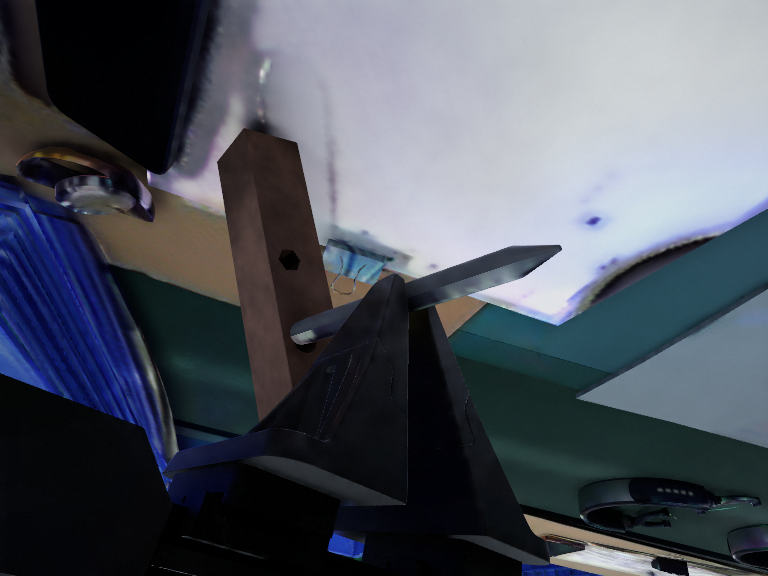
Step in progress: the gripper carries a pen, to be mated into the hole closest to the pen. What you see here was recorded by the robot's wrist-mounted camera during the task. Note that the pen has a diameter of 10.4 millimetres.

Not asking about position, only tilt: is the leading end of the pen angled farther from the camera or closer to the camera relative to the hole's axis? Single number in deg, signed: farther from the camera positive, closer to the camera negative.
6.0
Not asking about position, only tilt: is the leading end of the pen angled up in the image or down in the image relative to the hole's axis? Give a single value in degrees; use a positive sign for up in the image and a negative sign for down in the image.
5.5
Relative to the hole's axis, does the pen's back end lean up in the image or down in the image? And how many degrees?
Down, 5.5°
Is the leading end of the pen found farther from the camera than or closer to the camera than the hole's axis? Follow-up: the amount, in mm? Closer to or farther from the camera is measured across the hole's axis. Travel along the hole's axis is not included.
Closer, 2.0 mm
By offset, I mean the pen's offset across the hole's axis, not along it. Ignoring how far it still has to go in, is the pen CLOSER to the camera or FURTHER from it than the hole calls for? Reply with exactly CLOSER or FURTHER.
CLOSER
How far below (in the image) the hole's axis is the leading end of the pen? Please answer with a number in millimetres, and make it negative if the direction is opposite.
-3.6
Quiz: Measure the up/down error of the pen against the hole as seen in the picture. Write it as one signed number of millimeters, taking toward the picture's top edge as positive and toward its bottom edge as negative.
+3.6 mm
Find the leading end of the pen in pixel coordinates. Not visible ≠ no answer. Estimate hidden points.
[298, 333]
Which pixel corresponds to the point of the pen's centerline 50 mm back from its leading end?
[371, 309]
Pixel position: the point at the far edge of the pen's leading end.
[307, 329]
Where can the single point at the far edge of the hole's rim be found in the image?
[315, 334]
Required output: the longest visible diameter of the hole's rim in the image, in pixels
27 px
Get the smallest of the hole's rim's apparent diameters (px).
22 px
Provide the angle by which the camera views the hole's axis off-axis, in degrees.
37.1°
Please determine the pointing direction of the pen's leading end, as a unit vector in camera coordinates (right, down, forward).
[-0.63, 0.24, 0.74]
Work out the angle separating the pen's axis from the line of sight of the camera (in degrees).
31.1°
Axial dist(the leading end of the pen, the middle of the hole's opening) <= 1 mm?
Yes
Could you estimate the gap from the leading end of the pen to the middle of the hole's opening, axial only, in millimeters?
0.7 mm
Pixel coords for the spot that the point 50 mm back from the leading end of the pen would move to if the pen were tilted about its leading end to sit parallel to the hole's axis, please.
[375, 292]
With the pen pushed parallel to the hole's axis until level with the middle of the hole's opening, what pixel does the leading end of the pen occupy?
[298, 334]
